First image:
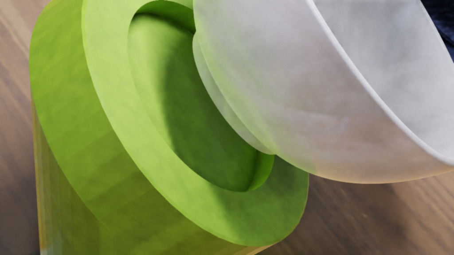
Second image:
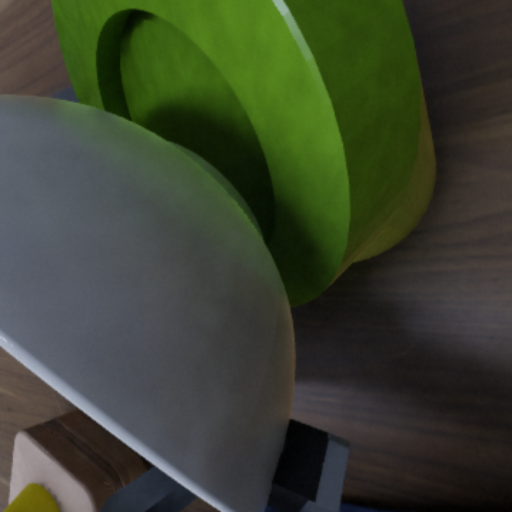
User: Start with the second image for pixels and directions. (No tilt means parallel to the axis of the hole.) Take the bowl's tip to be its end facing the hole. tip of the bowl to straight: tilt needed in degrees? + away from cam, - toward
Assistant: -3°
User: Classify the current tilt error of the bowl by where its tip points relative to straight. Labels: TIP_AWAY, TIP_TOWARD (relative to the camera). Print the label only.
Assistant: TIP_AWAY
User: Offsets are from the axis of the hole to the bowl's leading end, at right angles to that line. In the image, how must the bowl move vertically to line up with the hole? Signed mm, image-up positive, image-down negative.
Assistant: +17 mm
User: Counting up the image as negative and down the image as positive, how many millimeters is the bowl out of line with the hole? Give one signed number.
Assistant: +17 mm
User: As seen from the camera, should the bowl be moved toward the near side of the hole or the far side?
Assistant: near
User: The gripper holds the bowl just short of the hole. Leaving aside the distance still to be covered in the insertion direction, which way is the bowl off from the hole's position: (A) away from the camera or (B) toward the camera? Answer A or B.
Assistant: A
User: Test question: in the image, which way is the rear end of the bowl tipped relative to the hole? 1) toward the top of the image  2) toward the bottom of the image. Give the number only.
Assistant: 2
